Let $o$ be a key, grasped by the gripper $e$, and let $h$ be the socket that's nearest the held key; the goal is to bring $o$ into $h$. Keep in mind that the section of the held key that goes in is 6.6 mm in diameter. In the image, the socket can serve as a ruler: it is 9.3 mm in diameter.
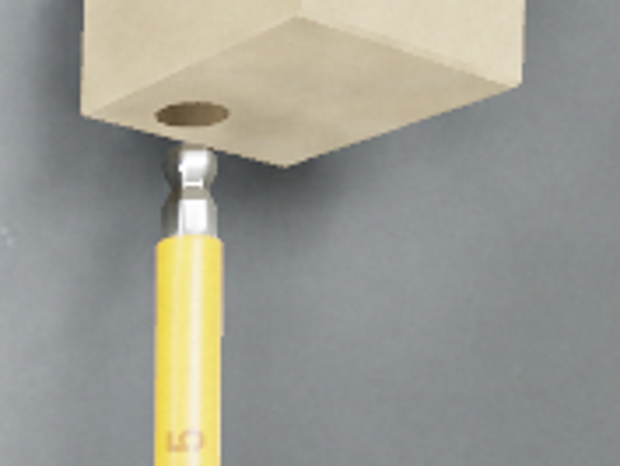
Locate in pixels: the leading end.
(189, 149)
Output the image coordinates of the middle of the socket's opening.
(192, 115)
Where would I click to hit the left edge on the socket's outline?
(154, 116)
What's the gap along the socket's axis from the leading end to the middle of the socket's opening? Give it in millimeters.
6 mm
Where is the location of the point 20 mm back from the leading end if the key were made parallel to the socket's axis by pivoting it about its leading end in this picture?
(185, 313)
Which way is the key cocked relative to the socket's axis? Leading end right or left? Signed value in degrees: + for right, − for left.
-1
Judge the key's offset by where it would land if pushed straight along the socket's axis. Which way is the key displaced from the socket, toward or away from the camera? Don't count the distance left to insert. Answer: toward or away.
toward
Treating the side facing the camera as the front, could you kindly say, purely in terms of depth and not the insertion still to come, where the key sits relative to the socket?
In front of it
